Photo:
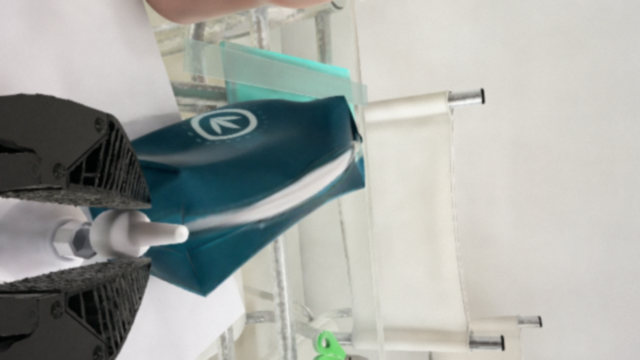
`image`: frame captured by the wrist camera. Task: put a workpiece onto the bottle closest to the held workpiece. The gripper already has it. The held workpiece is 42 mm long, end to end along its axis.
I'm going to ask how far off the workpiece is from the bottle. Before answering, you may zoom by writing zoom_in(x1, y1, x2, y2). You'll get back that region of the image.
zoom_in(40, 150, 200, 310)
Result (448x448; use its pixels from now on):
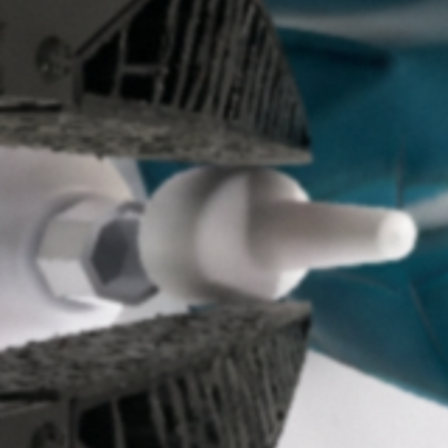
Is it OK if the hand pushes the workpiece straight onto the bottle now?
Not yet. Shift the workpiece 2.8 mm down in the image and 6.7 mm closer to the camera. Then push it straight on.
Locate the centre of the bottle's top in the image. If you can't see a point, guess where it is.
(132, 253)
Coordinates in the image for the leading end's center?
(200, 236)
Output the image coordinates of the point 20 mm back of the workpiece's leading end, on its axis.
(288, 235)
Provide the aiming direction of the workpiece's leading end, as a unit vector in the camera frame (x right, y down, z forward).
[-0.83, 0.07, 0.56]
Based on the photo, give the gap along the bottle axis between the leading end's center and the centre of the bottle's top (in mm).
5.3
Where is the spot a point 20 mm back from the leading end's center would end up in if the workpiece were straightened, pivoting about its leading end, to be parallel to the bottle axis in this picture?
(288, 238)
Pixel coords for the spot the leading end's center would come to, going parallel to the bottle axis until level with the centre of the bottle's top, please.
(179, 235)
